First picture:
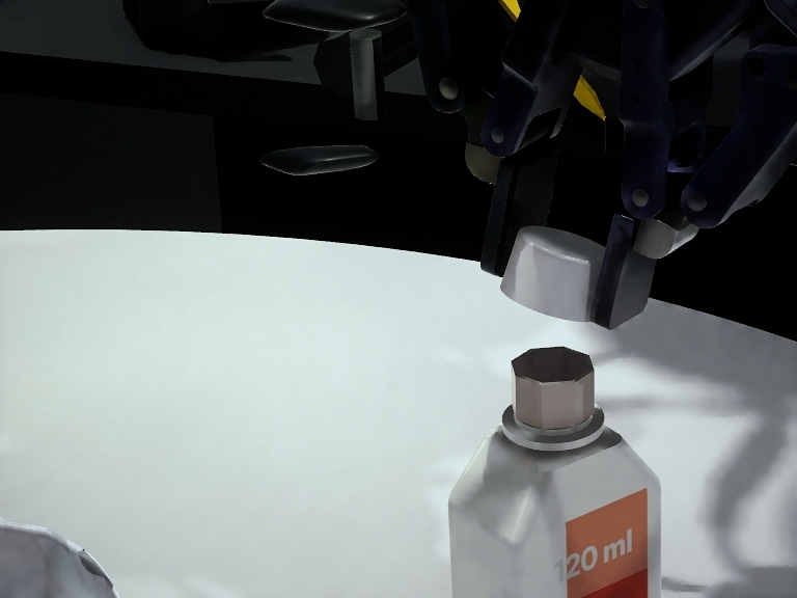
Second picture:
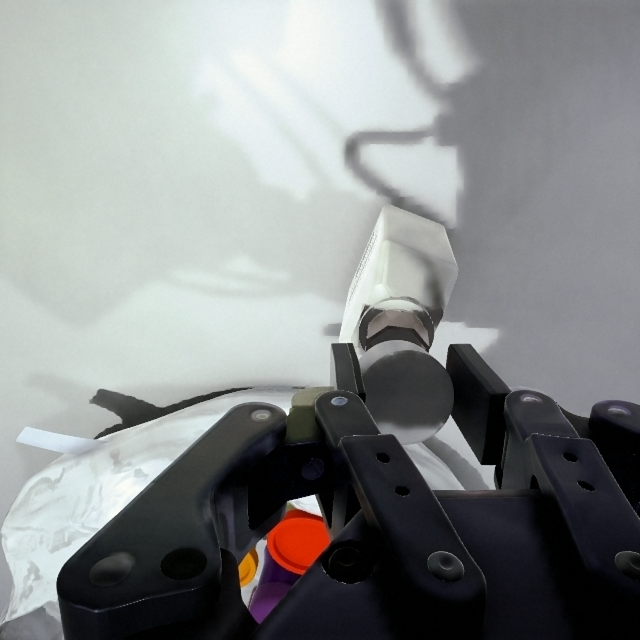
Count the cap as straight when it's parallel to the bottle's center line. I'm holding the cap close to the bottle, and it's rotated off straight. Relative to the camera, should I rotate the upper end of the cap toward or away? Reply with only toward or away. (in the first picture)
toward

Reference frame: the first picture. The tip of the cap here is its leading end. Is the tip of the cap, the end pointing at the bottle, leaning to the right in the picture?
No

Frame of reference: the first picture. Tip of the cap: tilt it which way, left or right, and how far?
18° to the right
